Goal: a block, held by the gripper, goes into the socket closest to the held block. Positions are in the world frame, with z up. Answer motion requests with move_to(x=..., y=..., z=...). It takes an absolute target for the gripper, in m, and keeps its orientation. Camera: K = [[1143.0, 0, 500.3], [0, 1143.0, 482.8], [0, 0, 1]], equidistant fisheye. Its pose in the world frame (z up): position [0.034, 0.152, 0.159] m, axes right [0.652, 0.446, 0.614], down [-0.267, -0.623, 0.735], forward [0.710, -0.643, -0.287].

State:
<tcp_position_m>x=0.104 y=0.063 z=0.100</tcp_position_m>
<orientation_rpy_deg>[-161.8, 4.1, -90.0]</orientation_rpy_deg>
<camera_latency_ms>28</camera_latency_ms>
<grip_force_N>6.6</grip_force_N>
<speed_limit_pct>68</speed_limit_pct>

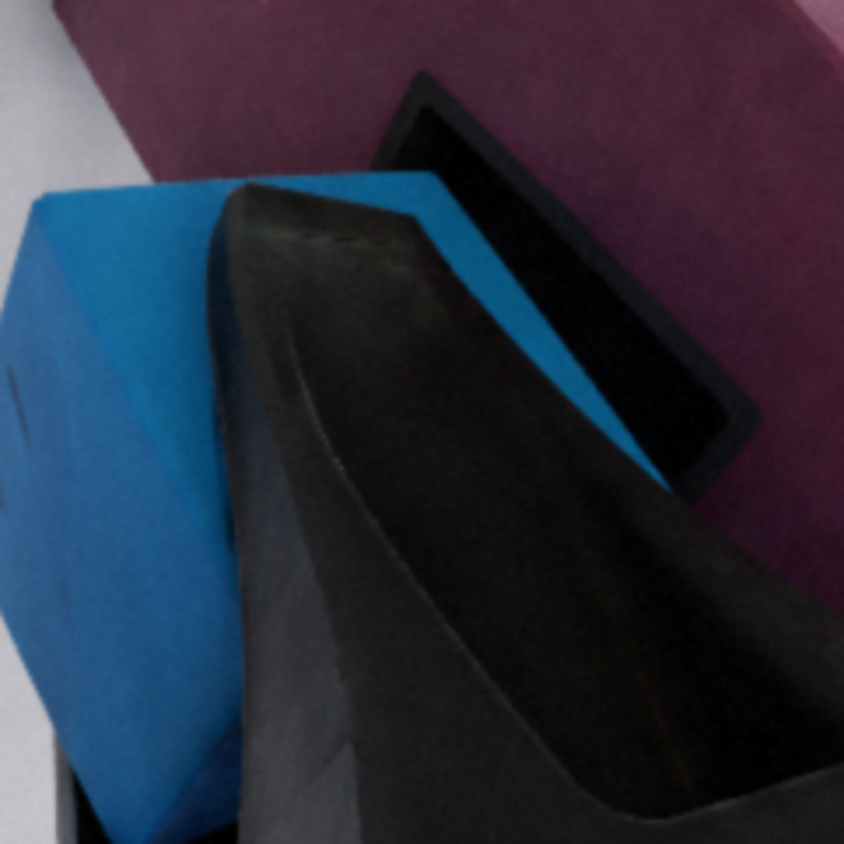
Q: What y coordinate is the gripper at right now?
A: 0.063
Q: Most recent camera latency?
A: 28 ms
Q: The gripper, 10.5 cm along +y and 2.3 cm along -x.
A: move_to(x=0.081, y=0.168, z=0.100)
